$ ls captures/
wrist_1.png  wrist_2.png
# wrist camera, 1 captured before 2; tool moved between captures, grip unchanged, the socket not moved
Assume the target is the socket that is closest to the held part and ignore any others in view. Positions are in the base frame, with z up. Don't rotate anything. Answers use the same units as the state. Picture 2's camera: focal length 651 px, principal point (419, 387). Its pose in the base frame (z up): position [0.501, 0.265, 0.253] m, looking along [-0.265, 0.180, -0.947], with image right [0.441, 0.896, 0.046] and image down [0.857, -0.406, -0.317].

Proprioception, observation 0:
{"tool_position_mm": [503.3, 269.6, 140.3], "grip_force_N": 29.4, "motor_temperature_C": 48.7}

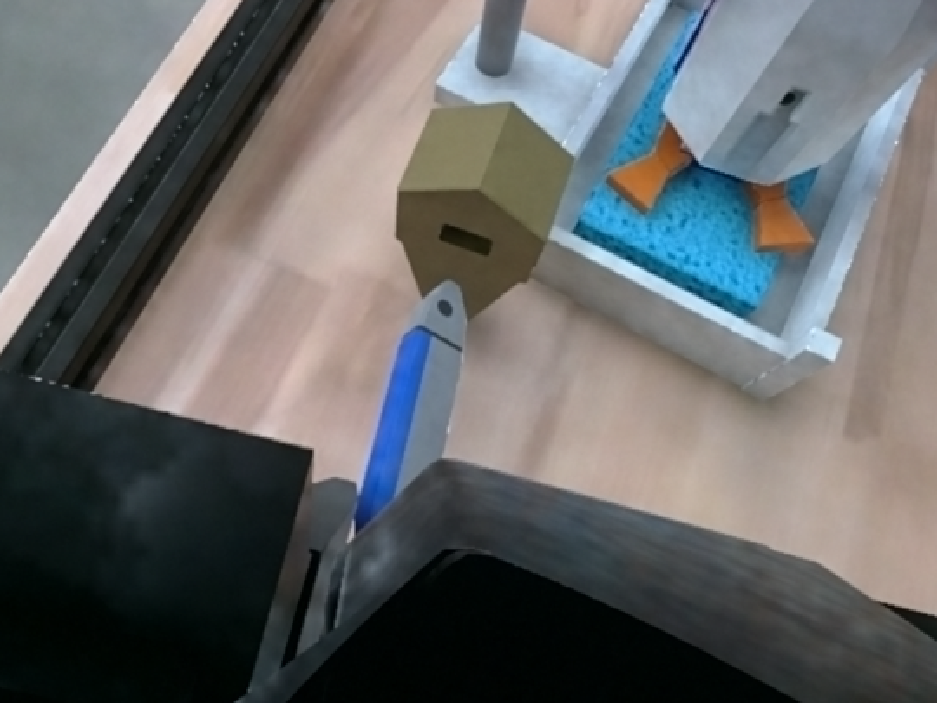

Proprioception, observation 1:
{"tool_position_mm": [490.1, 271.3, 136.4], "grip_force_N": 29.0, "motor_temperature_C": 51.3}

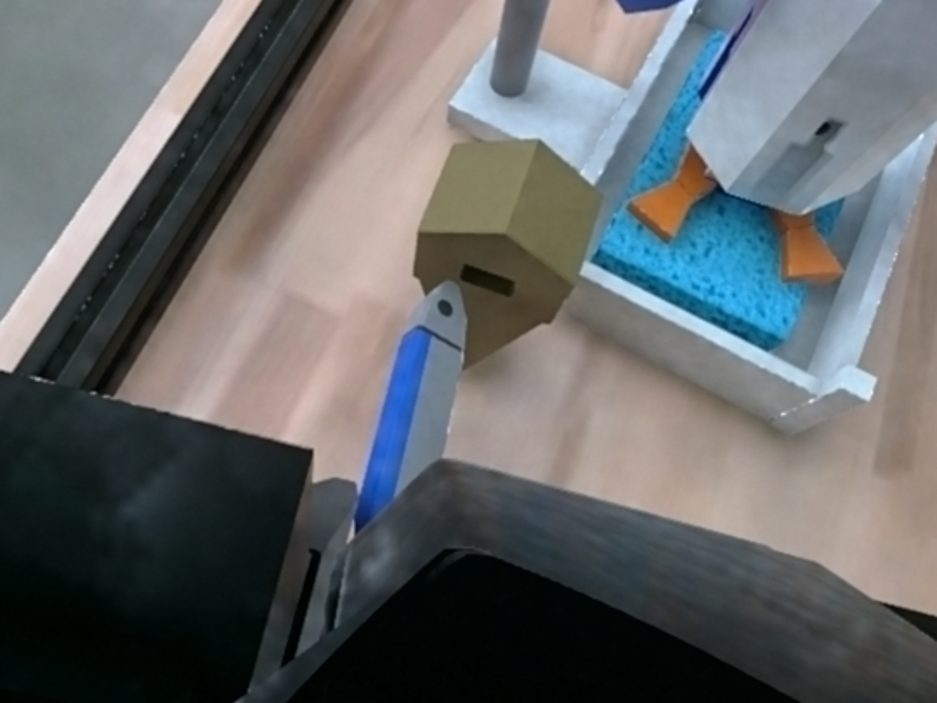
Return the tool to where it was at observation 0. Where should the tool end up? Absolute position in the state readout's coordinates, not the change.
[503.3, 269.6, 140.3]
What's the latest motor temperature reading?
51.3 C
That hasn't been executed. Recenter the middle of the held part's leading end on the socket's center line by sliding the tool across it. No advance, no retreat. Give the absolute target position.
[495.8, 276.9, 134.6]
